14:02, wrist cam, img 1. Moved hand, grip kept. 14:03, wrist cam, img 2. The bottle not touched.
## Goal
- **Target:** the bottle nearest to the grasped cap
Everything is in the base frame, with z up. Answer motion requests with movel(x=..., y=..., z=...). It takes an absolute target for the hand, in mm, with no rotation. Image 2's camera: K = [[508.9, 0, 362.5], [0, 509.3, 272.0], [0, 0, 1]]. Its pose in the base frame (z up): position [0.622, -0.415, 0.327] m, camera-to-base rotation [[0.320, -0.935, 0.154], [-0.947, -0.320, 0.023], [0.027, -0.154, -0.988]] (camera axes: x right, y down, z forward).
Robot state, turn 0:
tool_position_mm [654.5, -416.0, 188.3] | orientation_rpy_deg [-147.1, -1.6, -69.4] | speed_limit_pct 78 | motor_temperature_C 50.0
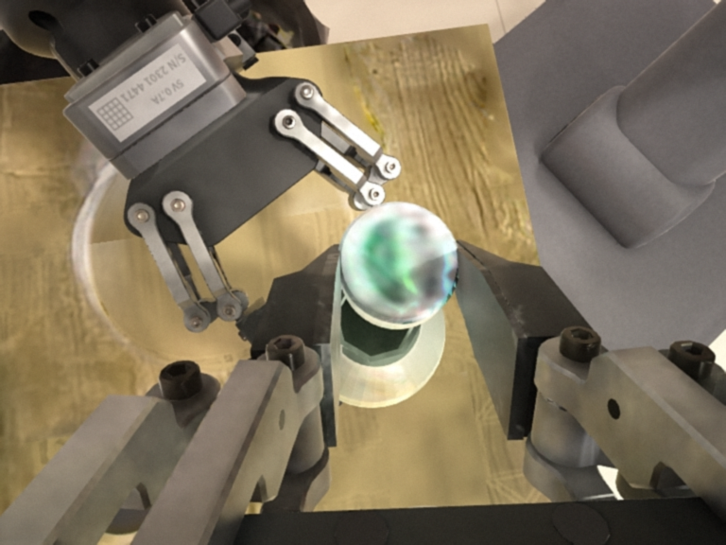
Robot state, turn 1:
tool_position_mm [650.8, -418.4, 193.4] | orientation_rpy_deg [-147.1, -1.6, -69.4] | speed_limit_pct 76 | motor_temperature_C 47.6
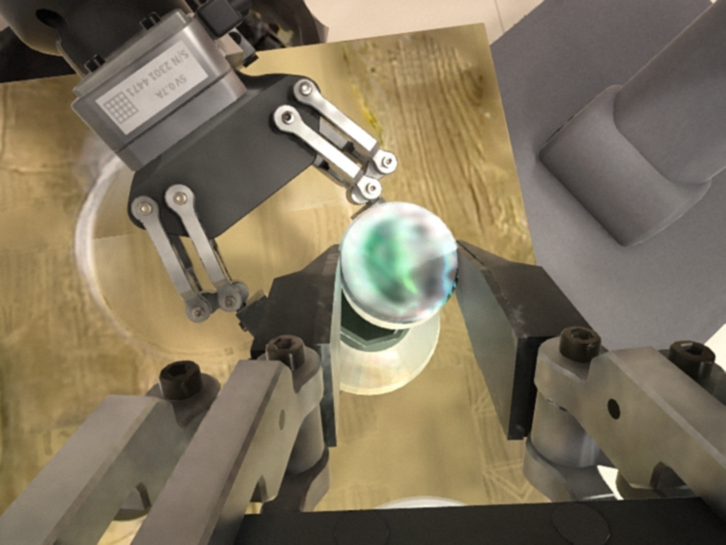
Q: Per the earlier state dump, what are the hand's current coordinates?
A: [650.8, -418.4, 193.4]
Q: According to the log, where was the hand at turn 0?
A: [654.5, -416.0, 188.3]
